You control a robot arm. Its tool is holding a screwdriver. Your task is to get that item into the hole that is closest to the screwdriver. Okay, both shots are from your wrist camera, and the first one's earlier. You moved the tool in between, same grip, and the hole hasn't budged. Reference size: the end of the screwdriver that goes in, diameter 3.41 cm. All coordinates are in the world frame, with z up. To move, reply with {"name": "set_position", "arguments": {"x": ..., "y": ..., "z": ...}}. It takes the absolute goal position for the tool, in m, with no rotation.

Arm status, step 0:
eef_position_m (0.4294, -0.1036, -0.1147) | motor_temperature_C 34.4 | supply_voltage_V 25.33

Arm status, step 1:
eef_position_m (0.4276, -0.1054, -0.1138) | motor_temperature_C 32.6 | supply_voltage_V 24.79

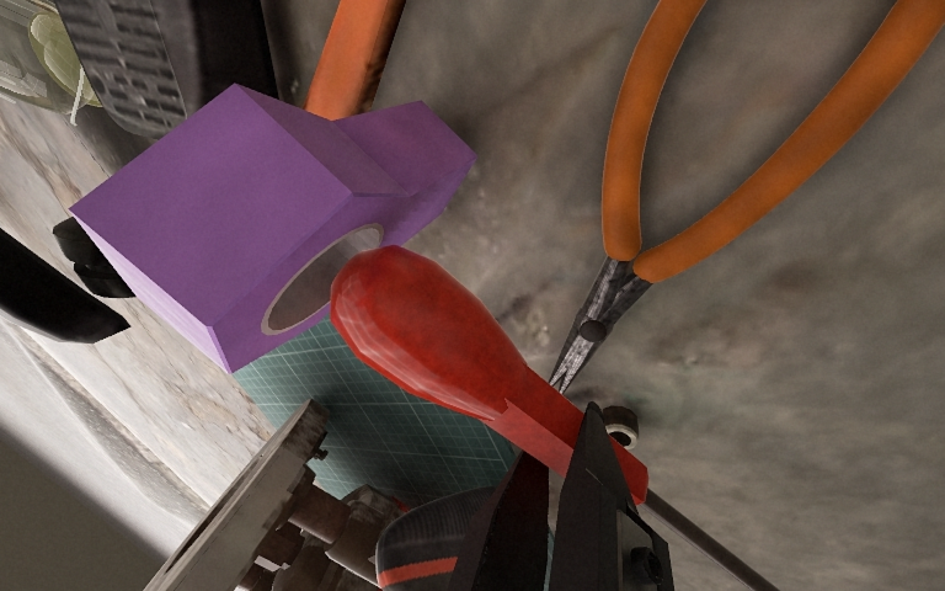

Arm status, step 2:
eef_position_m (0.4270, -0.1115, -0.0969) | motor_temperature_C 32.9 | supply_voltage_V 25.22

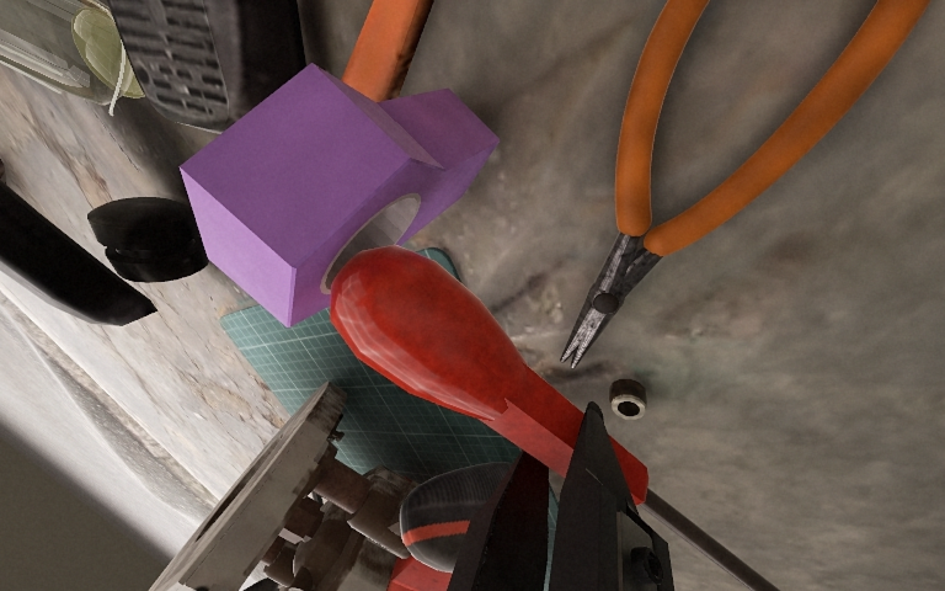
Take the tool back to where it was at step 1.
{"name": "set_position", "arguments": {"x": 0.4276, "y": -0.1054, "z": -0.1138}}

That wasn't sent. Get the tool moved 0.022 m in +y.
{"name": "set_position", "arguments": {"x": 0.4270, "y": -0.0895, "z": -0.0969}}

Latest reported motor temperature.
32.9 C
